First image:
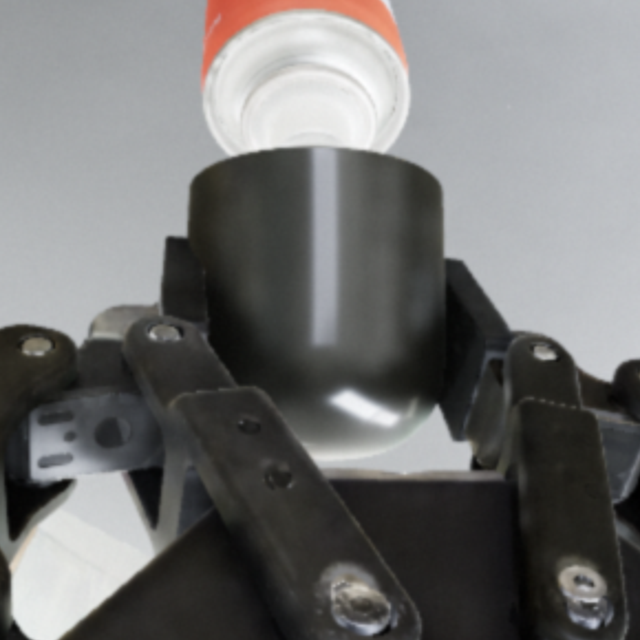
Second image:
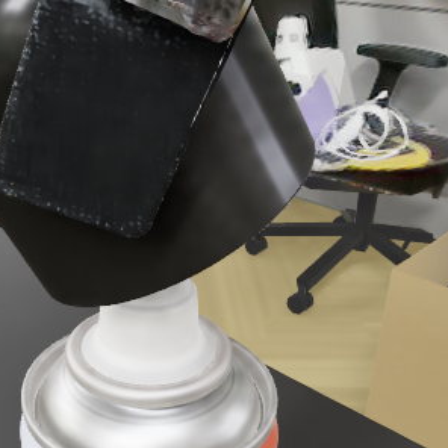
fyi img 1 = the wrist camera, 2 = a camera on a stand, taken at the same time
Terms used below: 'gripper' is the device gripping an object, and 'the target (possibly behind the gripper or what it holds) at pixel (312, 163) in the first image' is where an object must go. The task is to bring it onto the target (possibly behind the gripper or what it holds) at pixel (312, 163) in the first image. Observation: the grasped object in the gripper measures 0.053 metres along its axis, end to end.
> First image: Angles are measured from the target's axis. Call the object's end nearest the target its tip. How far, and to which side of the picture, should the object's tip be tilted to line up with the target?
4.6° to the left
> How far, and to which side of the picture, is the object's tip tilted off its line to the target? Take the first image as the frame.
4.6° to the right
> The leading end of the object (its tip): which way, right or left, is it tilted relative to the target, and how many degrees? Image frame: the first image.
Right, 4.6°
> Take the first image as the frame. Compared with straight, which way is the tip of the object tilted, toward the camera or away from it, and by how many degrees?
Toward the camera, 28.4°
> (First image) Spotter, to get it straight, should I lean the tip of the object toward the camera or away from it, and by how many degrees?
Away from the camera, 28.4°
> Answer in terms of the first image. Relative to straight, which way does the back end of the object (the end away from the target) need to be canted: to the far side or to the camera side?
Camera side
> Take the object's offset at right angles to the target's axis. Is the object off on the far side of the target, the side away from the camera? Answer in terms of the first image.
No
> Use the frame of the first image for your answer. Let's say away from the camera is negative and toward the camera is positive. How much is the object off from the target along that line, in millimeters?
+3.8 mm
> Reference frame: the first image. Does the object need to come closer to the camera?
No.
